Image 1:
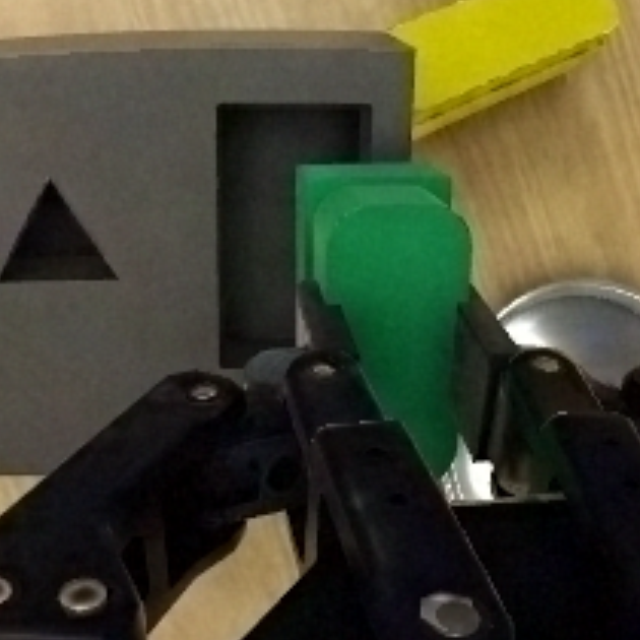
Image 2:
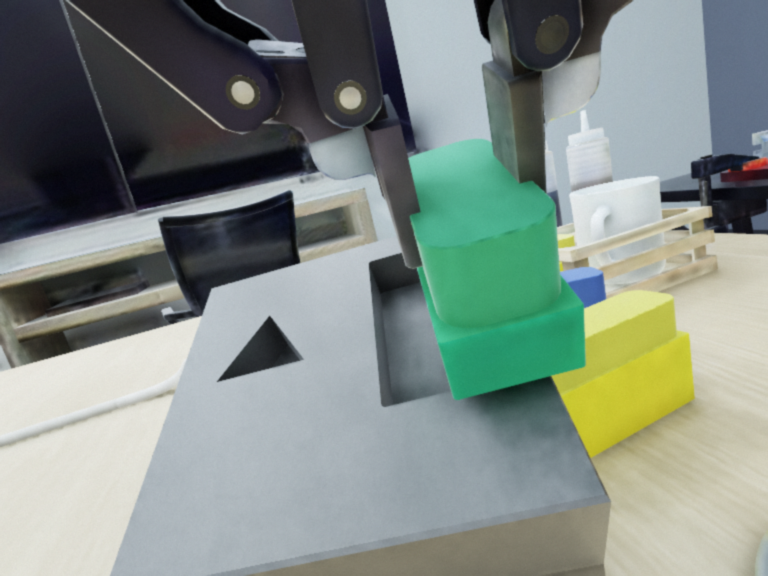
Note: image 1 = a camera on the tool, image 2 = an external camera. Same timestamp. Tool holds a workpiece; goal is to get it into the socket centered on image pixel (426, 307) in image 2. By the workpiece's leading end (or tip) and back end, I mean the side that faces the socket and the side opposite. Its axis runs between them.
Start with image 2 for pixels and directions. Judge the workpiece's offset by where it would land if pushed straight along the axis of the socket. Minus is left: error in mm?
17.0 mm
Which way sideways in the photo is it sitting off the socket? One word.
right
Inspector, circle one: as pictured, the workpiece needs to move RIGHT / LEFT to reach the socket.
Left
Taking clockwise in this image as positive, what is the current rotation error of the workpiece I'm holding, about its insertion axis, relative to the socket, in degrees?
-2°
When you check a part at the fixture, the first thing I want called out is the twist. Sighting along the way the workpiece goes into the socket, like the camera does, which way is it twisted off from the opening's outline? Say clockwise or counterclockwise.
counterclockwise
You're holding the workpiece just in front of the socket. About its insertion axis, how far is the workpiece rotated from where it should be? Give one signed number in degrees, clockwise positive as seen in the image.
-2°
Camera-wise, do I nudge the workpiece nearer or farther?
farther
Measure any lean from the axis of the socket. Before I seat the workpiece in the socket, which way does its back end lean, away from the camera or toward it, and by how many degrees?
Away from the camera, by 6 degrees.
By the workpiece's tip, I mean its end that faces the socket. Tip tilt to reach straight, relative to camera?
6° away from the camera.
